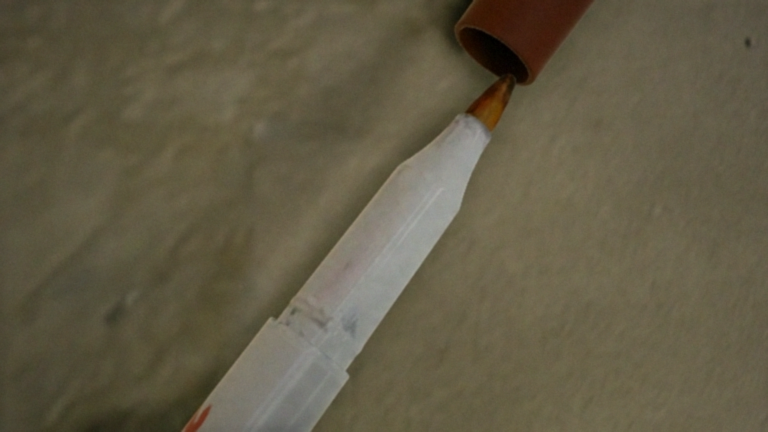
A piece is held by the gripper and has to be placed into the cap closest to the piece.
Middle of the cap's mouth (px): (493, 55)
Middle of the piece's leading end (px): (512, 76)
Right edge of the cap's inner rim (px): (527, 80)
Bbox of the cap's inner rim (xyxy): [459, 27, 528, 82]
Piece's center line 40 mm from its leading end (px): (288, 375)
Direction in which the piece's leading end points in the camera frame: [0.59, -0.78, 0.23]
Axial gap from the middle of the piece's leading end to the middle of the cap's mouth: 1.5 mm
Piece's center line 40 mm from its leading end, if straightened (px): (290, 377)
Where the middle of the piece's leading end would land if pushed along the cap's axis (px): (520, 65)
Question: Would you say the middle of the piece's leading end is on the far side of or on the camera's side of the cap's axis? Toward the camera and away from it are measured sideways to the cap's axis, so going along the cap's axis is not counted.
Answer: Camera's side
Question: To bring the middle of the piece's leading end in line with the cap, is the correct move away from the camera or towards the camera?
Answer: Away
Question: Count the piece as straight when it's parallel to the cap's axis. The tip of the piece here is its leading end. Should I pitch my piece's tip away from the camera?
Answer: No.
